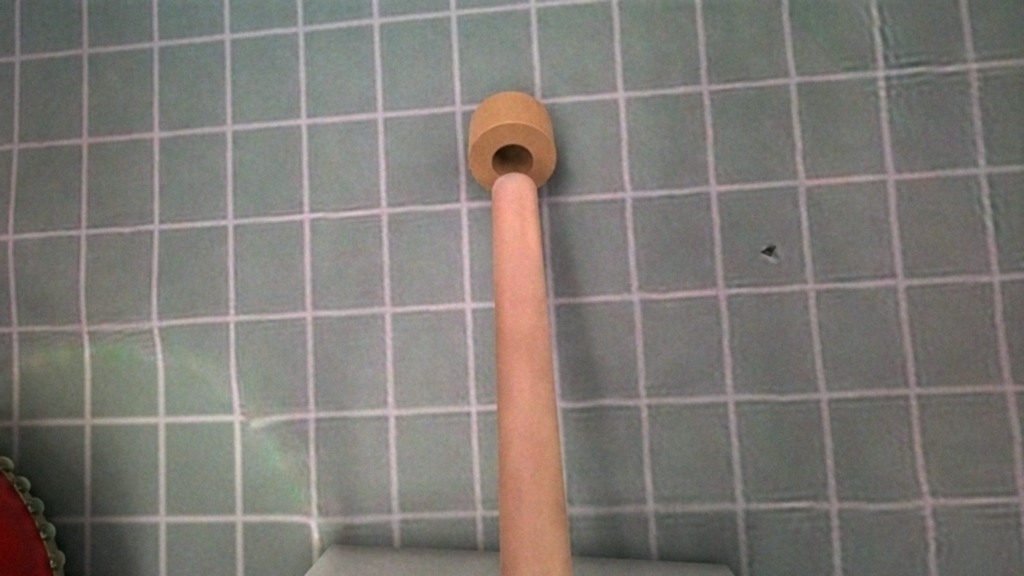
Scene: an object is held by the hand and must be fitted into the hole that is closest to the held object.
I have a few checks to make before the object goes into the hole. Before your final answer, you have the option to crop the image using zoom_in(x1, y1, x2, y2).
zoom_in(410, 90, 680, 360)
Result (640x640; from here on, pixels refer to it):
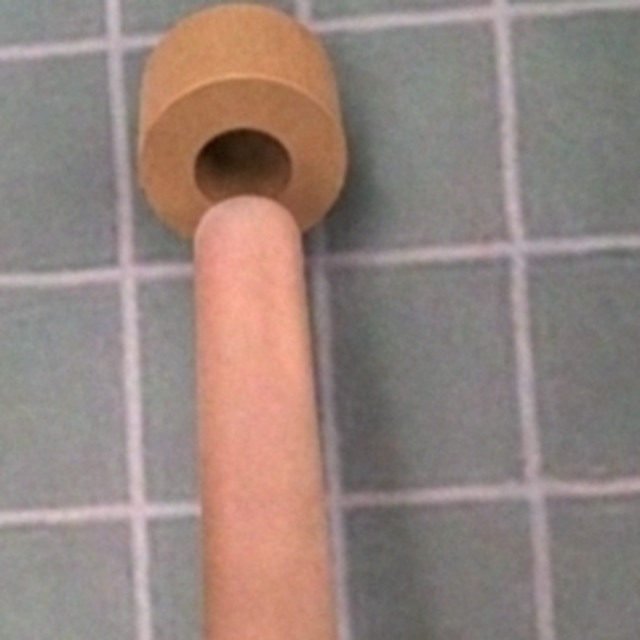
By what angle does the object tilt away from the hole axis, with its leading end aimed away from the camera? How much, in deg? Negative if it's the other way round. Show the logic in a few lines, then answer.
If it were straight, the object would be seen about 39° from end-on
It's seen about 46° from end-on
Its rear end leans 46 - 39 = 7° away from the camera, so its leading end points towards the camera
=> -7
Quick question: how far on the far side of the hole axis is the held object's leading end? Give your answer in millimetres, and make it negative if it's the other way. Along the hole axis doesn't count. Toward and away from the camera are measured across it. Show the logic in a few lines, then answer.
Leading end at [246, 222], hole at [243, 171]
Gap along the axis ≈ 19.8 mm
Pushed straight in, it lands at [240, 141]
Its miss has a component of 30.5 px towards the camera
Scale that way ≈ 5.29 px/mm
Offset = 30.5 / 5.29 = 5.8 mm
=> -5.8
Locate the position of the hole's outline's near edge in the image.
[240, 128]
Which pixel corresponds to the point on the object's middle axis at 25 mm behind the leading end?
[254, 359]
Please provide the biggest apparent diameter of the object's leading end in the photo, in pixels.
91
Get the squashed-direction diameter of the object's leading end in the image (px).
65
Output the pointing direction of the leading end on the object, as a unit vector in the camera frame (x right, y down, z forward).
[-0.04, -0.86, 0.50]
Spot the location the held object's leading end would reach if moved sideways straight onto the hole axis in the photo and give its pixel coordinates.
[248, 252]
